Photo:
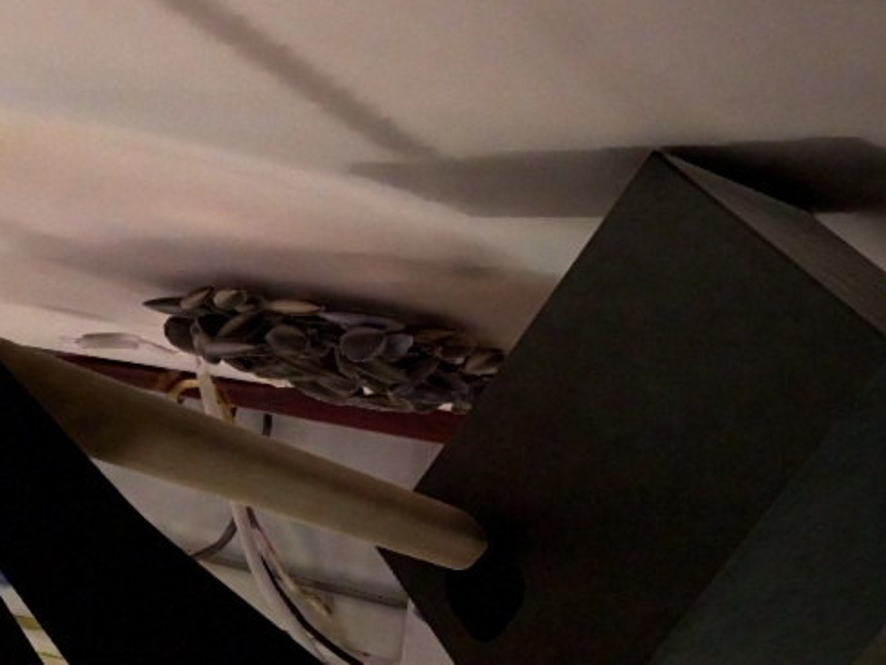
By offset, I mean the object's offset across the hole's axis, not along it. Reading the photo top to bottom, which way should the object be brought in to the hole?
Toward the bottom

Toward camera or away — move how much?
2.3 mm toward the camera.

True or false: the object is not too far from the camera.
False

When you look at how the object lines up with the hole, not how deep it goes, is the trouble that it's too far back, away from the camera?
Yes

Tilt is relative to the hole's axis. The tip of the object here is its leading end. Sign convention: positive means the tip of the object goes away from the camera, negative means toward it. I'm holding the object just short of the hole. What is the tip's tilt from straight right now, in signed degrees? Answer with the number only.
21

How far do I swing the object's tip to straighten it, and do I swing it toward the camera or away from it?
21°, toward the camera
